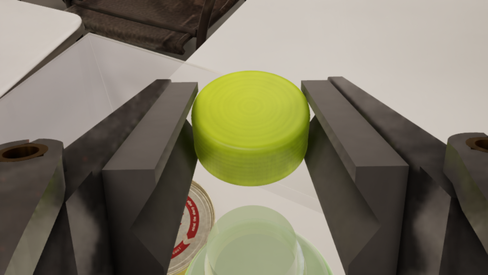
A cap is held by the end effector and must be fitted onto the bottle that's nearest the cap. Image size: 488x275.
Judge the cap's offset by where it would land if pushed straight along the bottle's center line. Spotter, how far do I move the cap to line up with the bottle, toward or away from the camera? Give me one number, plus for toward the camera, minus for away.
+18.3 mm

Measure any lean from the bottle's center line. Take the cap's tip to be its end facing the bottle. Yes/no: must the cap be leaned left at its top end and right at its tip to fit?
yes

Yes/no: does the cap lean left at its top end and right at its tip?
no

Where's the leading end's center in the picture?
(250, 140)

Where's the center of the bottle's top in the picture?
(251, 243)

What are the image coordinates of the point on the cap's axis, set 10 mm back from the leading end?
(250, 114)

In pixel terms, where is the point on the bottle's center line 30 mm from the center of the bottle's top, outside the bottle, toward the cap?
(243, 181)

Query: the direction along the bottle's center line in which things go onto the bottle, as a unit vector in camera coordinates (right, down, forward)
[0.07, 0.67, 0.74]

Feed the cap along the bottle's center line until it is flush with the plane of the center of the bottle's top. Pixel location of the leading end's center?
(255, 189)
